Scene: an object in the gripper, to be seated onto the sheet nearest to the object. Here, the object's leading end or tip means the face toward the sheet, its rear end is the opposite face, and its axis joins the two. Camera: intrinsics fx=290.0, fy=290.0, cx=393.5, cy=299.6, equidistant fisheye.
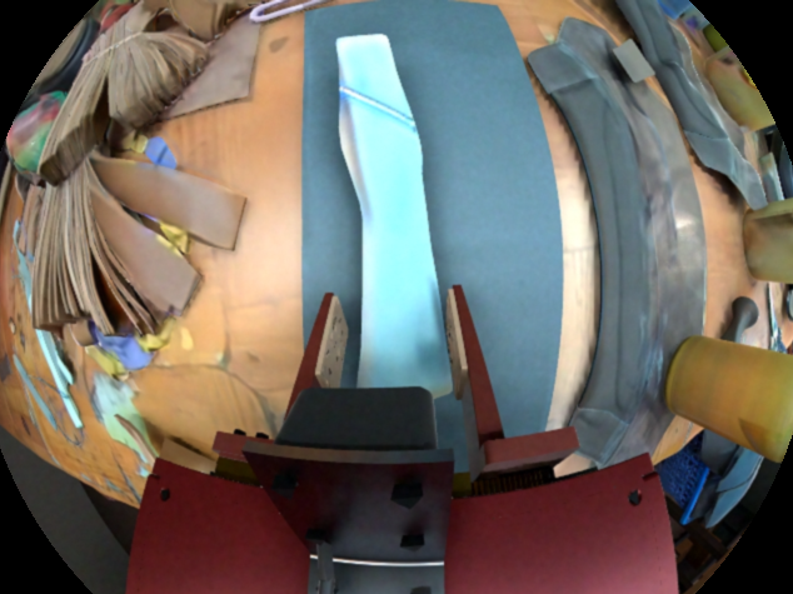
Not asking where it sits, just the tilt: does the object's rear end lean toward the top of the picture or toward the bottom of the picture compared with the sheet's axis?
down
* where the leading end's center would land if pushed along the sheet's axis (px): x=395, y=276

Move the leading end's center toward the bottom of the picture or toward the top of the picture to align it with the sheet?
up
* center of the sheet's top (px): x=429, y=270
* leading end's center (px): x=395, y=276

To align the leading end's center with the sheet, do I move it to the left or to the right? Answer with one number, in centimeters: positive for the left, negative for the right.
-1.66

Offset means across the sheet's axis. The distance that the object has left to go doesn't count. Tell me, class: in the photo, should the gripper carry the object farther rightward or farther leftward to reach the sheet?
It should carry it farther rightward.
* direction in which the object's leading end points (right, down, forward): [0.08, -0.19, 0.98]
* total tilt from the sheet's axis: 8°
